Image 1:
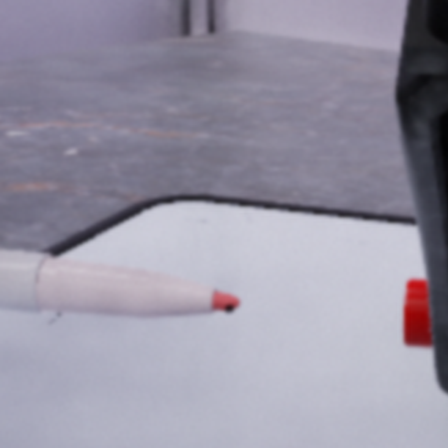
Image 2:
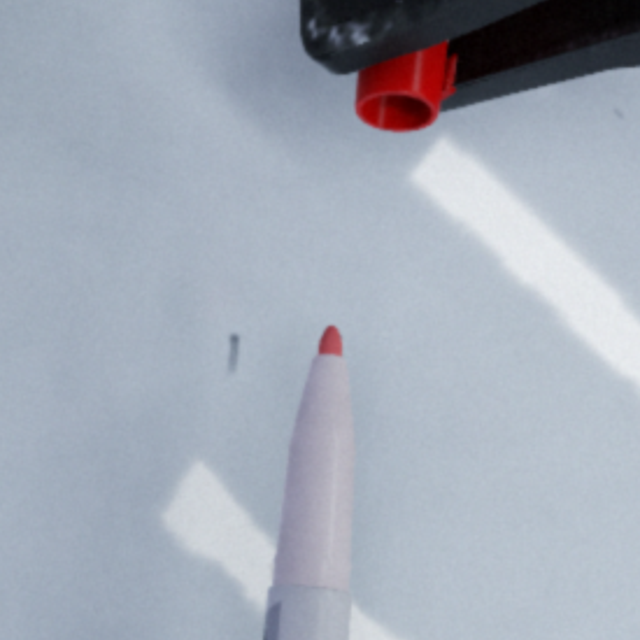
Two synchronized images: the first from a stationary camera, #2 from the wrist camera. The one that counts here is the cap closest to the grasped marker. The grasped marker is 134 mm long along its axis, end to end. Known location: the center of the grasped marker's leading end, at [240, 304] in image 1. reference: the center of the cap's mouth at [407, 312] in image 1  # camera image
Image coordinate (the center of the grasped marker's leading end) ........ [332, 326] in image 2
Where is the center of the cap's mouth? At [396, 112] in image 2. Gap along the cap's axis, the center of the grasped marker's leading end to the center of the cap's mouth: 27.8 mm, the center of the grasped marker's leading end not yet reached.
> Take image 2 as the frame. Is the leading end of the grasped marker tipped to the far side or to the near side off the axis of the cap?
far side

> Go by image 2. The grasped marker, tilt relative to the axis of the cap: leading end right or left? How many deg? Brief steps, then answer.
Leading end at [332, 326]
30 mm back along its center line: [312, 568]
If it were straight, that would be at [305, 568]
The difference has a component of 7.0 px right
At about 8.36 px/mm, that's 7.0 / 8.36 = 0.8 mm
Its tail end leans asin(0.8 / 30) = 2° that way, so its leading end points left
Answer: left, 2 degrees

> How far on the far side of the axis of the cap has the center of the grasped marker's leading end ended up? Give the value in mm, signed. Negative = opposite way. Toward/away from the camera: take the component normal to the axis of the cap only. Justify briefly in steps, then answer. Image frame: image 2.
Image 2: leading end at [332, 326], cap at [396, 112]
Image 1: leading end at [240, 304], cap at [407, 312]
Let g be the gap along the axis, d the offset away from image 2's camera, and s the offset to the right in image 2
s ≈ -4.9 mm
In image 2 it looks 24.8 mm out along the axis: 0.89 g + 0.46 d + 0.01 s = 24.8
In image 1 it looks 0.0 mm across the axis (down is positive): 1.0 d + 0.04 s = 0.0
Solving: g = 27.8 mm, d = 0.2 mm
Answer: +0.2

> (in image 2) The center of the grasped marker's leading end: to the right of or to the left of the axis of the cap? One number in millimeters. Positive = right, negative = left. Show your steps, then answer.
Leading end at [332, 326], cap at [396, 112]
Gap along the axis ≈ 27.8 mm
Pushed straight in, it lands at [356, 109]
Its miss has a component of 39.8 px left
Scale that way ≈ 8.06 px/mm
Offset = 39.8 / 8.06 = 4.9 mm
Answer: -4.9
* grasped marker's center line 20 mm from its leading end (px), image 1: [121, 292]
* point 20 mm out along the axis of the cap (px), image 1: [280, 306]
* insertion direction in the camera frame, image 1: [0.99, 0.04, -0.14]
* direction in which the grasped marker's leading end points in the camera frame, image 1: [0.99, 0.09, -0.11]
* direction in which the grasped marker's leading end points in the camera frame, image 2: [0.09, -0.99, 0.13]
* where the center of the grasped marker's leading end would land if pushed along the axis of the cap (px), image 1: [410, 312]
